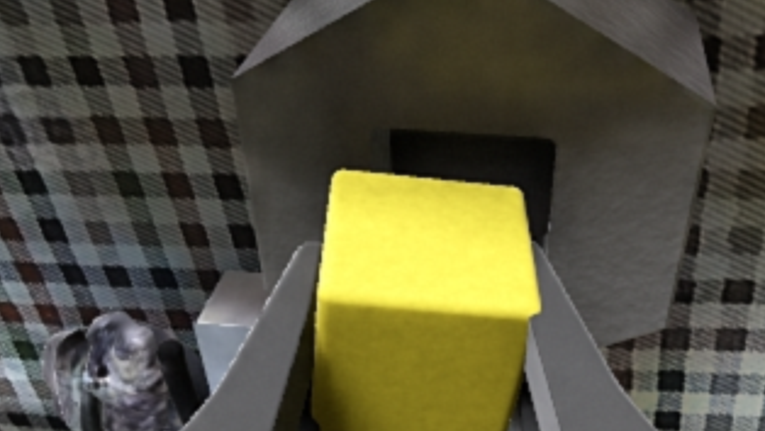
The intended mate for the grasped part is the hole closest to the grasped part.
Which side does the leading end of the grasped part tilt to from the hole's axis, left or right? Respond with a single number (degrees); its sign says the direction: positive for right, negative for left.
-9

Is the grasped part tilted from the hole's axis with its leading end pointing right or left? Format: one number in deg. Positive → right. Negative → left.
-9

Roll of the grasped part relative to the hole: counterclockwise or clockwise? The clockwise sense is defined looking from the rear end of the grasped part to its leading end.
clockwise

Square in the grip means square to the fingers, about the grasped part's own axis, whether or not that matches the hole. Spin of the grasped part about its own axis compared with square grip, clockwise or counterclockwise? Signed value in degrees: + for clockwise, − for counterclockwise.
8

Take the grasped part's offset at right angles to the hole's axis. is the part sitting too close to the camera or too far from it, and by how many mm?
too close to the camera, 4 mm

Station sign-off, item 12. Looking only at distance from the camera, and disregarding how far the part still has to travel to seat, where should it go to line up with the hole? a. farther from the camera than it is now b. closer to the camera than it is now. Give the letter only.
a
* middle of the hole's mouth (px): (460, 211)
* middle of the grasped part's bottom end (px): (418, 248)
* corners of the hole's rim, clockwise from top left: (368, 126), (558, 138), (543, 289), (377, 274)
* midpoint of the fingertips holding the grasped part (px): (419, 267)
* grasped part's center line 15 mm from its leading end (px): (417, 316)
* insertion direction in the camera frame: [0.18, -0.62, 0.77]
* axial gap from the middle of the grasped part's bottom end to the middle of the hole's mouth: 18 mm
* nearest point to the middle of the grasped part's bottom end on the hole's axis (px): (445, 276)
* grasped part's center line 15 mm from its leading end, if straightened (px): (400, 311)
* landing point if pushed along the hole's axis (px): (436, 185)
